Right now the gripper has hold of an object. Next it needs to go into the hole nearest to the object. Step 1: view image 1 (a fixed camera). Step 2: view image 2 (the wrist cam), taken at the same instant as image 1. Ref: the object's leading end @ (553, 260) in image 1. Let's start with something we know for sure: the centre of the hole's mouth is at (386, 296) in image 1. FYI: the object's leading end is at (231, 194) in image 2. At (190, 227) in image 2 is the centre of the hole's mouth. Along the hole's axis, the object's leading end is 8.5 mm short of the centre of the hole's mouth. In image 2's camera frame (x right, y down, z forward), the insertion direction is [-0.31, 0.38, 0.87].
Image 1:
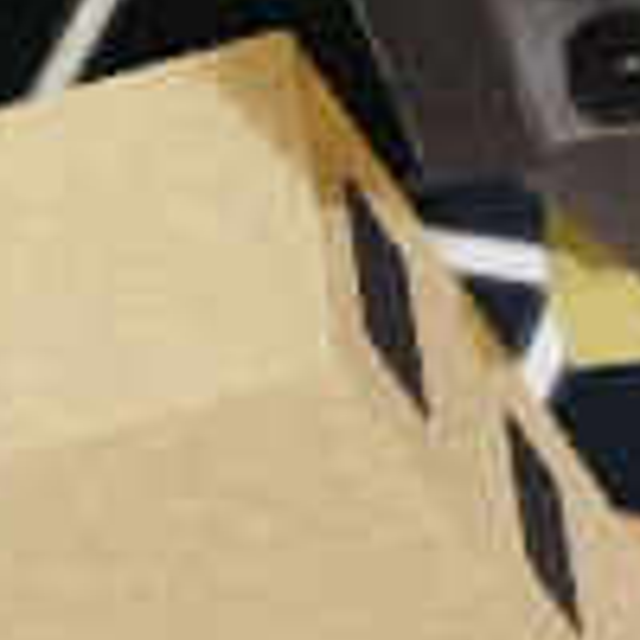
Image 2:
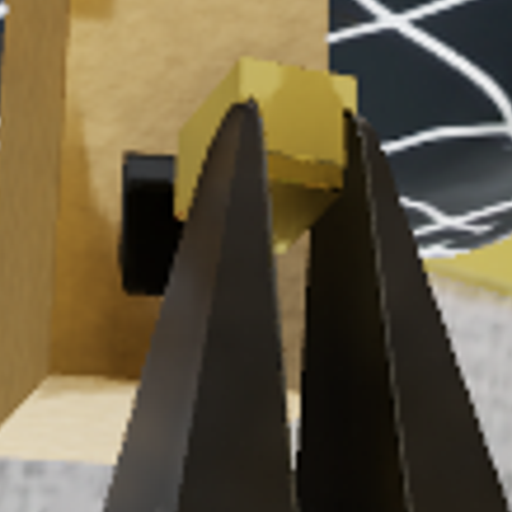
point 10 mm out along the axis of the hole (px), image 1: (583, 244)
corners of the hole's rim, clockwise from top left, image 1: (344, 175), (404, 262), (427, 417), (367, 332)
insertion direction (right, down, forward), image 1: [-0.88, 0.27, 0.38]
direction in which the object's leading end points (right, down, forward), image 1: [-0.93, 0.13, 0.35]
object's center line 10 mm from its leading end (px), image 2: (289, 133)
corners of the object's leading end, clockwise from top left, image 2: (177, 131), (285, 150), (284, 258), (174, 241)
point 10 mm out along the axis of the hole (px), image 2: (229, 185)
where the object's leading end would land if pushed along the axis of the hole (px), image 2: (198, 229)
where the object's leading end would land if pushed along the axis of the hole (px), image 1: (386, 304)
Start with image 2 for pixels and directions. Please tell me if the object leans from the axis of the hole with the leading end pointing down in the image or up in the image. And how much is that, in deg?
down, 6.6°
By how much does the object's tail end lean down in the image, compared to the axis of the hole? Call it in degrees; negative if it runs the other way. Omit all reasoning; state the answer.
-6.6
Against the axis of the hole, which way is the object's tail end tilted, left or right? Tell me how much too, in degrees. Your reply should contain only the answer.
right, 5.6°
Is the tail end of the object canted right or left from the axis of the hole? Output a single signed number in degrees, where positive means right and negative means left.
5.6
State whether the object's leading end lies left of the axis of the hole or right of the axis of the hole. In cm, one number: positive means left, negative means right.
-0.05
